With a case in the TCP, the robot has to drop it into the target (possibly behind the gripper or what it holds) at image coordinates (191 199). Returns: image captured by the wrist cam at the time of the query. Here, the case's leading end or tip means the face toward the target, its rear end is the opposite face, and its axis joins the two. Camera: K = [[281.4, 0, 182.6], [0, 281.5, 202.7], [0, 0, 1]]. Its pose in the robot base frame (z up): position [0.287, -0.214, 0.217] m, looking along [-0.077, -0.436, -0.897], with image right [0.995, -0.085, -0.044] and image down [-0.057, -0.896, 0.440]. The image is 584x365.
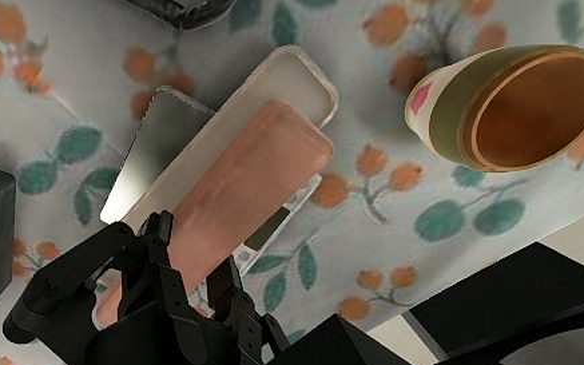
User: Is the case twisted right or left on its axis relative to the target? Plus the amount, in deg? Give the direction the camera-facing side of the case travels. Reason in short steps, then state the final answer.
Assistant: Across its leading end, its midline runs from [166, 218] to [217, 252]
Matched to the target, that would run from [167, 217] to [215, 253]
So it's rolled about 5° left
Final answer: left, 5°
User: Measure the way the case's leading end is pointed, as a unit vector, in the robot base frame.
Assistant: [0.01, 0.03, -1.00]
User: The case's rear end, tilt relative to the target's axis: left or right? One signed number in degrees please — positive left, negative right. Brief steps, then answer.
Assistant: Leading end at [192, 236]
20 mm back along its center line: [191, 254]
If it were straight, that would be at [192, 253]
The difference has a component of 0.4 px left
At about 1.6 px/mm, that's 0.4 / 1.6 = 0.2 mm
Its rear end leans asin(0.2 / 20) = 1° that way, so its leading end points right
Final answer: 1
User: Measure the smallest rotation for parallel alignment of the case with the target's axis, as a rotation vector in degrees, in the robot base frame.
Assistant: [-2, 1, 0]
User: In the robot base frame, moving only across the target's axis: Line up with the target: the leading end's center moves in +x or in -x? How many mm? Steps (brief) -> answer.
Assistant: Move right ≈ -1.7 mm, along [0.99, -0.10, 0.00]
Move away from the camera ≈ -25.7 mm, along [-0.10, -0.99, 0.00]
x: -1.7 × 0.99 + -25.7 × -0.1 = 0.9 mm
Final answer: +x, 0.9 mm
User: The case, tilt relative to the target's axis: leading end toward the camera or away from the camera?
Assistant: toward
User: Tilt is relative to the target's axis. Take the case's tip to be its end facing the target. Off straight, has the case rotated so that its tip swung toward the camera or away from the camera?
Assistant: Toward the camera
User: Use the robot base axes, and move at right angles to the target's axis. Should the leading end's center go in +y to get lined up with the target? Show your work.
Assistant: Move right ≈ -1.7 mm, along [0.99, -0.10, 0.00]
Move away from the camera ≈ -25.7 mm, along [-0.10, -0.99, 0.00]
y: -1.7 × -0.1 + -25.7 × -0.99 = 25.6 mm
Final answer: yes
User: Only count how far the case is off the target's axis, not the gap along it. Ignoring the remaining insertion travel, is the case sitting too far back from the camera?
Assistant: Yes.
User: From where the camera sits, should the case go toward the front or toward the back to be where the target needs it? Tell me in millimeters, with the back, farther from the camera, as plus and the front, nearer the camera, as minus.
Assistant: -25.7 mm
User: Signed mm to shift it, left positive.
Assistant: 1.7 mm
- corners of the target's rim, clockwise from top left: [288, 42], [342, 103], [129, 299], [82, 268]
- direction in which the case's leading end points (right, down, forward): [0.06, -0.47, 0.88]
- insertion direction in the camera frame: [0.04, -0.44, 0.90]
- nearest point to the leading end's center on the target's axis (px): [191, 202]
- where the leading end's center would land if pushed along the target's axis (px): [192, 232]
